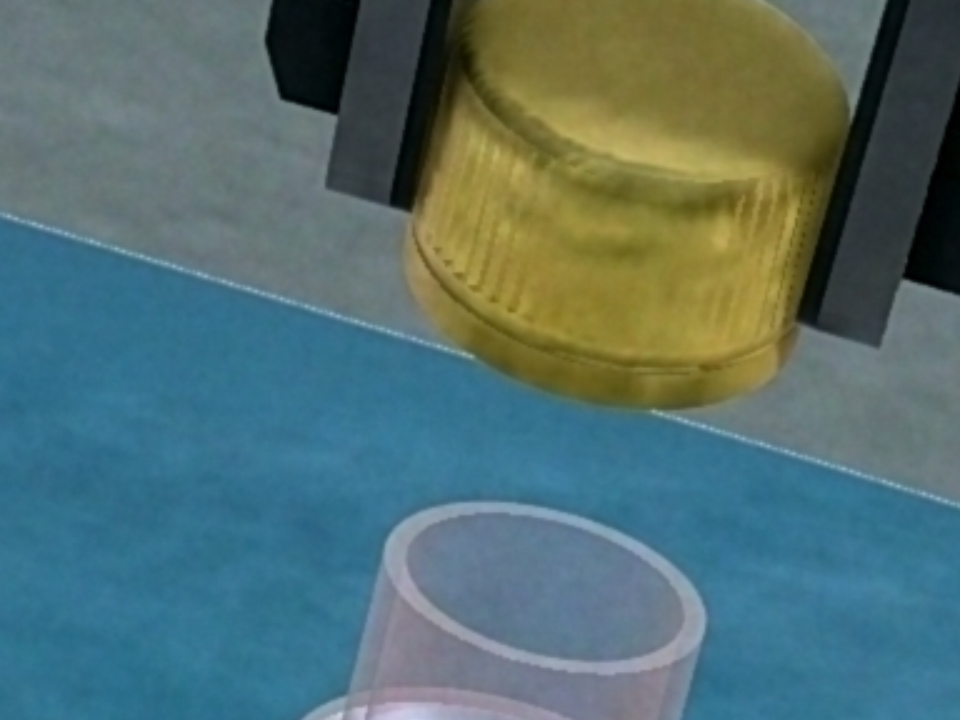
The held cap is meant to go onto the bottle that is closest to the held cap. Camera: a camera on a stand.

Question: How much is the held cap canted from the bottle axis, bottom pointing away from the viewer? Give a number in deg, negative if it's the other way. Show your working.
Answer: If it were straight, the held cap would be seen about 64° from end-on
It's seen about 55° from end-on
Its top leans 64 - 55 = 9° toward the viewer, so its bottom points away from the viewer
Answer: 9

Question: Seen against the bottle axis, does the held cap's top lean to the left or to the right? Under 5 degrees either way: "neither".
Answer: neither

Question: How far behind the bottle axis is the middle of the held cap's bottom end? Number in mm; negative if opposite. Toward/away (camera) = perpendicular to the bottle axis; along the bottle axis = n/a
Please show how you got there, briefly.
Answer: Bottom at [603, 285], bottle at [545, 585]
Gap along the axis ≈ 24.8 mm
Pushed straight on, it lands at [525, 566]
Its miss has a component of 12.5 px away from the viewer
Scale that way ≈ 6.14 px/mm
Offset = 12.5 / 6.14 = 2.0 mm
Answer: 2.0

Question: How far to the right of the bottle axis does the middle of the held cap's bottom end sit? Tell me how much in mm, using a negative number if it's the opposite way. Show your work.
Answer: Bottom at [603, 285], bottle at [545, 585]
Gap along the axis ≈ 24.8 mm
Pushed straight on, it lands at [525, 566]
Its miss has a component of 24.1 px to the left
Scale that way ≈ 13.1 px/mm
Offset = 24.1 / 13.1 = 1.8 mm
Answer: -1.8
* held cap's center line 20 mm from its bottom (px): [656, 69]
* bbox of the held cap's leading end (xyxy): [403, 164, 802, 410]
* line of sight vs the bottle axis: 62 degrees
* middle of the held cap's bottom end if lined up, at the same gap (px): [623, 302]
